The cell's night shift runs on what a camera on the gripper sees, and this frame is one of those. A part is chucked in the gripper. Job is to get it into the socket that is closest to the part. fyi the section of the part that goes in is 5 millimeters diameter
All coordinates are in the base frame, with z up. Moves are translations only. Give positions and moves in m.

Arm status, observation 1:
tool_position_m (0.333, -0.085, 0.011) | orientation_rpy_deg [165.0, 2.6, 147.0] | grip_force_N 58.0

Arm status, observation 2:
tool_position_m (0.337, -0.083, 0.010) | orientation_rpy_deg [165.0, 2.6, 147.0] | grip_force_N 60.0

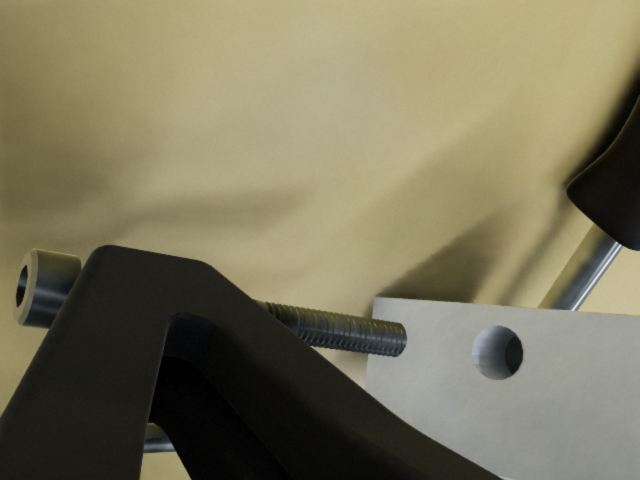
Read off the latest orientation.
[165.0, 2.6, 147.0]

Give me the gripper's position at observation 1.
(0.333, -0.085, 0.011)
